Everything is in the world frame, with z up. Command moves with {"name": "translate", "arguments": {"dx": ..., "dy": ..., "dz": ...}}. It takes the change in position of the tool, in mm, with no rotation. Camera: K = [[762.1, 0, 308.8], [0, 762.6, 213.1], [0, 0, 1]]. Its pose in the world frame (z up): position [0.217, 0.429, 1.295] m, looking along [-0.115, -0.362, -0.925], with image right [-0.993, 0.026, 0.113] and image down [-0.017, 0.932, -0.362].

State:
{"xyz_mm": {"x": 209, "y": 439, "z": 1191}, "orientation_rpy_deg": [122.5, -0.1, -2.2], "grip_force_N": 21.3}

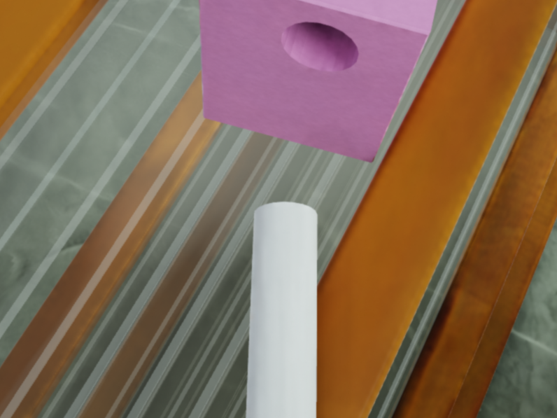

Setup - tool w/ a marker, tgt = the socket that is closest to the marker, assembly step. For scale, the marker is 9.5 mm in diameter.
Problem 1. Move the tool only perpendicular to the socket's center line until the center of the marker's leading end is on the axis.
{"name": "translate", "arguments": {"dx": 2, "dy": 0, "dz": 6}}
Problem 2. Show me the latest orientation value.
[122.5, -0.1, -2.2]
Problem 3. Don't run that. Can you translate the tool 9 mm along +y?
{"name": "translate", "arguments": {"dx": 0, "dy": 9, "dz": 0}}
